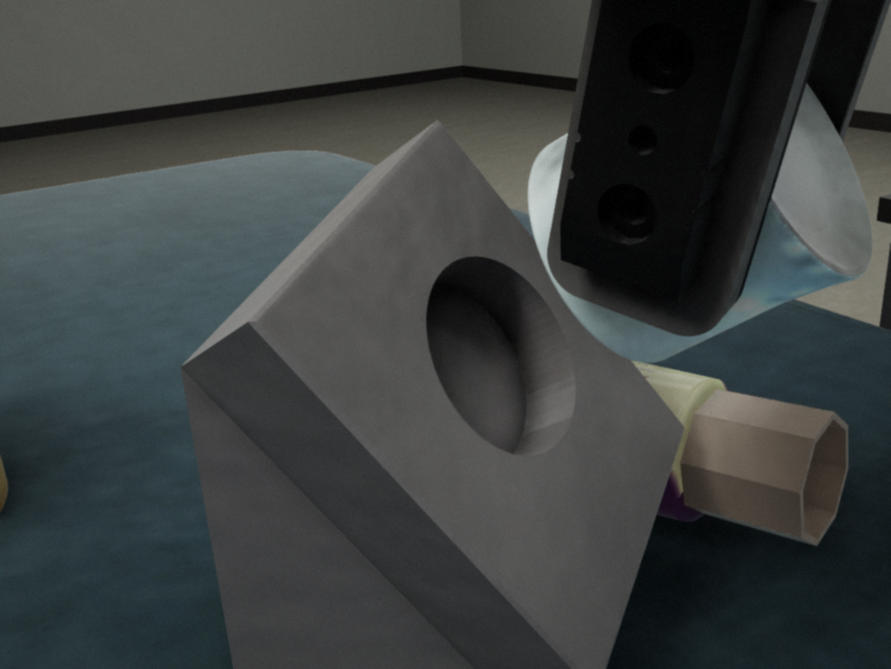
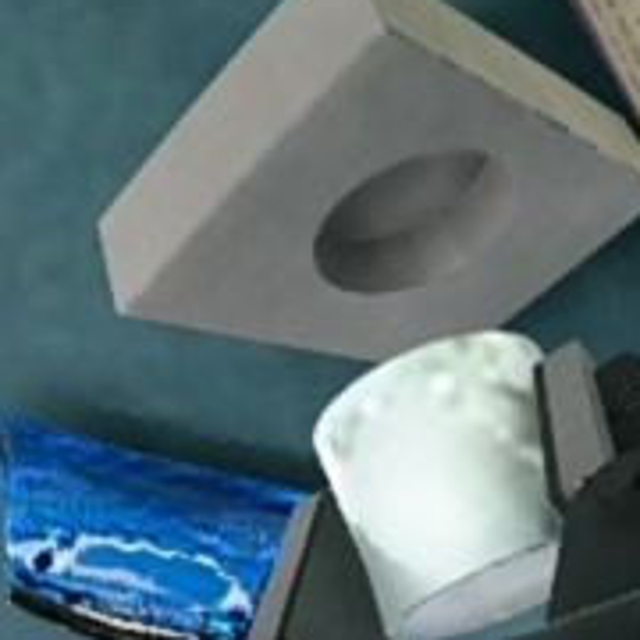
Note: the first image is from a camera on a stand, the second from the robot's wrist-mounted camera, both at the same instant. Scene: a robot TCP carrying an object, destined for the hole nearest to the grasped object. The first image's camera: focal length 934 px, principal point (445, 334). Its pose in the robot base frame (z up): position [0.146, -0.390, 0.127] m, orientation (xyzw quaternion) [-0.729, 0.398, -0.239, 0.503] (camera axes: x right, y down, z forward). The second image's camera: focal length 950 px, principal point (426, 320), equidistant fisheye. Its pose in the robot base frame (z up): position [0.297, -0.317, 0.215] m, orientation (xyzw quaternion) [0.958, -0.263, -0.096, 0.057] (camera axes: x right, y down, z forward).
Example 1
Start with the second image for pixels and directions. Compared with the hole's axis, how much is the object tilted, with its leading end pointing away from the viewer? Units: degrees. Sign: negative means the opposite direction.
0.9

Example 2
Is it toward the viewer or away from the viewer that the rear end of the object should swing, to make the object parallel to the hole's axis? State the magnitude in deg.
0.9° away

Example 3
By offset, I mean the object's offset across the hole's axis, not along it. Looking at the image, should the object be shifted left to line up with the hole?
No

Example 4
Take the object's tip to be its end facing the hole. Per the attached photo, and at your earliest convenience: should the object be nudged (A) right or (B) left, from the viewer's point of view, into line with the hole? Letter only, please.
A

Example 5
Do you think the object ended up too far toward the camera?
Yes

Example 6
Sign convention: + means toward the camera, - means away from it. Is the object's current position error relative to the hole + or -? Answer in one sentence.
The error is +.
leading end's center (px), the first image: (609, 250)
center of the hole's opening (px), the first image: (505, 353)
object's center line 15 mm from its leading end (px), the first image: (698, 202)
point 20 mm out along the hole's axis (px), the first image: (596, 311)
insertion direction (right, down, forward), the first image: [-0.67, 0.34, 0.66]
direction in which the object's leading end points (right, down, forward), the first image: [-0.67, 0.36, 0.66]
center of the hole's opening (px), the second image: (418, 227)
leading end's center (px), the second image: (429, 401)
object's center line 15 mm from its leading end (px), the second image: (469, 494)
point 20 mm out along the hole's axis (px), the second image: (464, 326)
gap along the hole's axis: 31.7 mm
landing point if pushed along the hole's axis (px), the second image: (358, 231)
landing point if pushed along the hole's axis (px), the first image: (459, 327)
